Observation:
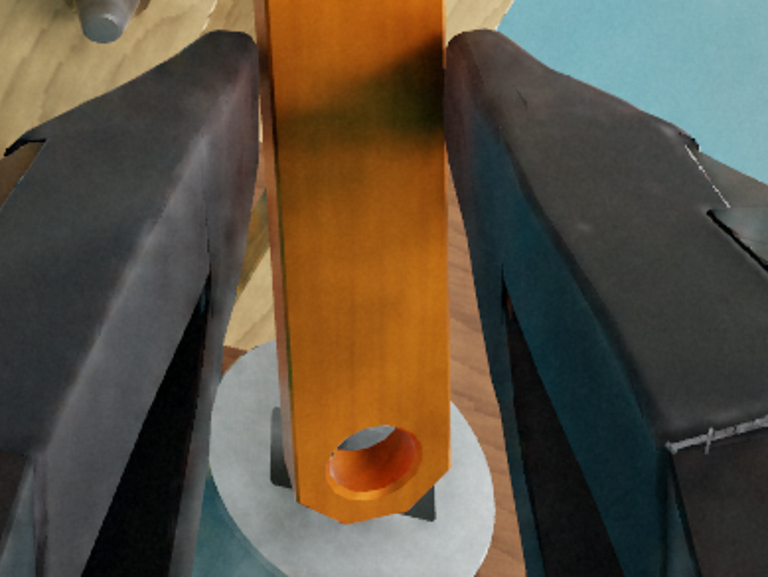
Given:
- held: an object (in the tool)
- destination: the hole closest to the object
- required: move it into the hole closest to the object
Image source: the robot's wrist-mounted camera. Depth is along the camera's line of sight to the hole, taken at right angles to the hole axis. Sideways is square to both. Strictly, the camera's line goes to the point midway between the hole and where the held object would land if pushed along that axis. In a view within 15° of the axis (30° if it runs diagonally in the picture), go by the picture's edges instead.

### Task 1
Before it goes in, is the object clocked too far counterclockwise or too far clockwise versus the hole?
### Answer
counterclockwise

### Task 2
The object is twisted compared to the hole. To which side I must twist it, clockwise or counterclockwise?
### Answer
Clockwise

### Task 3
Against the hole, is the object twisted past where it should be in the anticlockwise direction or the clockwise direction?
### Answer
anticlockwise

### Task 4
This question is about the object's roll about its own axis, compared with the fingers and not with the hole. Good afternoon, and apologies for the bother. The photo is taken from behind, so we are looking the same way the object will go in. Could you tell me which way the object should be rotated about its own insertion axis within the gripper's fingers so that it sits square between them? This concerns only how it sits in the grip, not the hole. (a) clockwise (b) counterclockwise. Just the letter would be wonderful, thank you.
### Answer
a

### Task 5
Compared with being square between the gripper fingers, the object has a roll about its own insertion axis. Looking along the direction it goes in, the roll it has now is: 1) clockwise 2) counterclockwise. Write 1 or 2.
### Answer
2

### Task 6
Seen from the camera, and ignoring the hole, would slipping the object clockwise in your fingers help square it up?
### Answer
Yes

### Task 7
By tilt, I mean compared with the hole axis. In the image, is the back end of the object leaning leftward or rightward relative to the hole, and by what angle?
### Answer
Leftward, 26°

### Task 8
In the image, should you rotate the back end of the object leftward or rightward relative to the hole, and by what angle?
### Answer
Rightward, 26°

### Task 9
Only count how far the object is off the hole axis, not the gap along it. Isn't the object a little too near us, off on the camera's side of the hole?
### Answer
Yes

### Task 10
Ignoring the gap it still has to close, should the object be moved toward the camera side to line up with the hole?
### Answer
No
